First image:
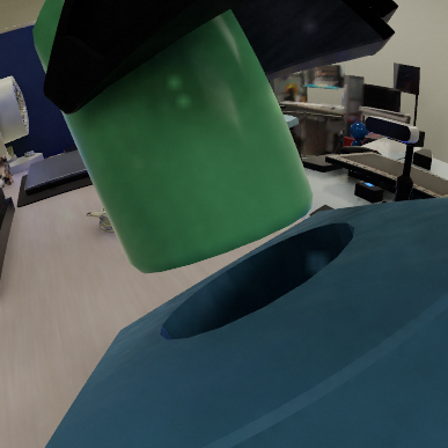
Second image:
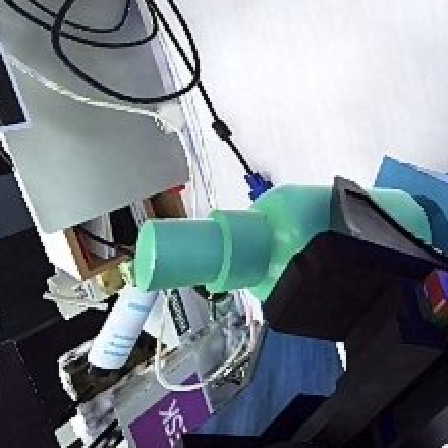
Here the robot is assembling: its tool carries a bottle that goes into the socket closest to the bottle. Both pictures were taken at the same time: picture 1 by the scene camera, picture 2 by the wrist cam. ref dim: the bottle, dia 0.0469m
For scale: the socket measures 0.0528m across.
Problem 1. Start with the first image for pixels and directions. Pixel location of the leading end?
(222, 233)
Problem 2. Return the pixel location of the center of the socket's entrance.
(253, 274)
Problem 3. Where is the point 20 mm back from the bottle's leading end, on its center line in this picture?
(192, 158)
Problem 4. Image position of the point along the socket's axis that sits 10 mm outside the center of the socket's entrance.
(232, 238)
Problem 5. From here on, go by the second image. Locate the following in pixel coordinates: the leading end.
(394, 236)
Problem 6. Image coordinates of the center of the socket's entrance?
(411, 245)
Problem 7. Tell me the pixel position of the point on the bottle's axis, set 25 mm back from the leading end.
(357, 239)
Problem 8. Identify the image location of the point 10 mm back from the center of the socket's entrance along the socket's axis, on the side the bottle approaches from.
(397, 243)
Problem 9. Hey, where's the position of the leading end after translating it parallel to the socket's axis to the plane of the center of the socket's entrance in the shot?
(412, 239)
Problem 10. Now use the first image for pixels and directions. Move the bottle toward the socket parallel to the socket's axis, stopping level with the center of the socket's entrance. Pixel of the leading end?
(247, 275)
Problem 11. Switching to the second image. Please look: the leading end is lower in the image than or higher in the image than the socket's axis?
Higher
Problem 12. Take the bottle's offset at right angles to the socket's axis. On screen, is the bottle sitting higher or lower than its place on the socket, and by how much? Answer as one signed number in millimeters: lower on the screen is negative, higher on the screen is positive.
+3.1 mm
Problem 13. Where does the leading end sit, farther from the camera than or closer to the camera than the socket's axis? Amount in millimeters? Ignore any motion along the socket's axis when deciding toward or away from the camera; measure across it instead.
0.1 mm farther
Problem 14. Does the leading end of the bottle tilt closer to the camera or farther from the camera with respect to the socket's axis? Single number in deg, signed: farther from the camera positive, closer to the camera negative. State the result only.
7
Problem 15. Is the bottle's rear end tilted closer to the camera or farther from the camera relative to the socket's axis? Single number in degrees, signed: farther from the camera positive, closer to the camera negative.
-7
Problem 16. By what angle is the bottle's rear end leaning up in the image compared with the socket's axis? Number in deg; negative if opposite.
-9
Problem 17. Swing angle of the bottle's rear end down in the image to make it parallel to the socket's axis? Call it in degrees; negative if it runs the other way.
-9
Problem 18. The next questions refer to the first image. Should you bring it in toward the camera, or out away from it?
In toward the camera
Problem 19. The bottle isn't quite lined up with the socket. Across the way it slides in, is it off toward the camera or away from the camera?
away
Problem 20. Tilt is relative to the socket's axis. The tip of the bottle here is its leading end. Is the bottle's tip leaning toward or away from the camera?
It's leaning away from the camera.
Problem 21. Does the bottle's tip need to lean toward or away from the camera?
It needs to lean toward the camera.
